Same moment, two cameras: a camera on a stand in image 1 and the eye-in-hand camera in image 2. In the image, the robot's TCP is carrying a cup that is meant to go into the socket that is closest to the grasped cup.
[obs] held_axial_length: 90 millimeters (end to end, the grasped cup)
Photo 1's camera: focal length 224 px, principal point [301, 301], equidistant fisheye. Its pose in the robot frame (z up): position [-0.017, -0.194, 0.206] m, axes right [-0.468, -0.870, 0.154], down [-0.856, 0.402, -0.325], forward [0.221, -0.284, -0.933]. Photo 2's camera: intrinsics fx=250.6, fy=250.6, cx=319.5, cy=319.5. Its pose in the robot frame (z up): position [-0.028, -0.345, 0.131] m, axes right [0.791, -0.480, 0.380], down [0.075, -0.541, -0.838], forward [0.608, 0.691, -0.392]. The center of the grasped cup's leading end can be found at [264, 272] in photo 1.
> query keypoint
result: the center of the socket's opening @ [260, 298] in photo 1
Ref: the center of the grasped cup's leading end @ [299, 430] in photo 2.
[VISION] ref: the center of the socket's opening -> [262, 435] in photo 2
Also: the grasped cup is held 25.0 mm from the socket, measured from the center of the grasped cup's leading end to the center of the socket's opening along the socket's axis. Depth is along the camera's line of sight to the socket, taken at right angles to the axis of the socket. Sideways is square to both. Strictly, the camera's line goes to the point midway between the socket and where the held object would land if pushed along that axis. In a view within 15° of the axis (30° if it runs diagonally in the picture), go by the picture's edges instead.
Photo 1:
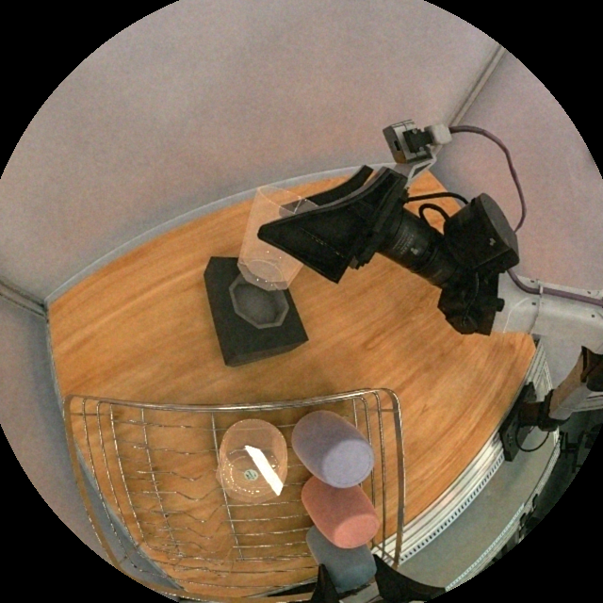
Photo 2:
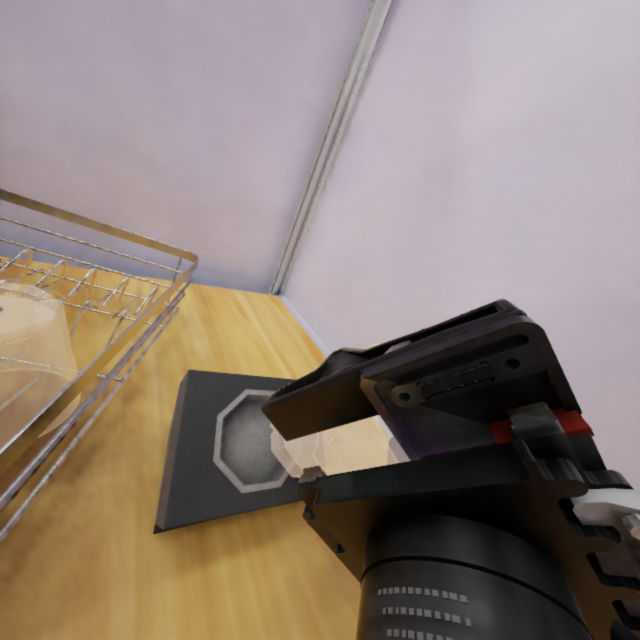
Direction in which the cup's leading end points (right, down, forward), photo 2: [-0.77, 0.40, 0.50]
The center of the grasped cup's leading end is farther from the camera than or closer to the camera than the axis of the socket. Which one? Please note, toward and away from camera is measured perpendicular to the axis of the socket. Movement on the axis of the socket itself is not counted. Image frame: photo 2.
Farther
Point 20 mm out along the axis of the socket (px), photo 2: [272, 431]
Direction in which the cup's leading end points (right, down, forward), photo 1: [-0.43, 0.70, 0.57]
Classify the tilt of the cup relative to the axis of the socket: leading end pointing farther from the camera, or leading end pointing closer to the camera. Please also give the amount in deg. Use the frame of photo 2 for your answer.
Closer, 16°
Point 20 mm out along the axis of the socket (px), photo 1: [267, 289]
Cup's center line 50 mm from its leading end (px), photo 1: [281, 236]
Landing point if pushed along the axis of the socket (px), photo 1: [255, 283]
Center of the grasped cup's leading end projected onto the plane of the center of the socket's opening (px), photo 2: [284, 434]
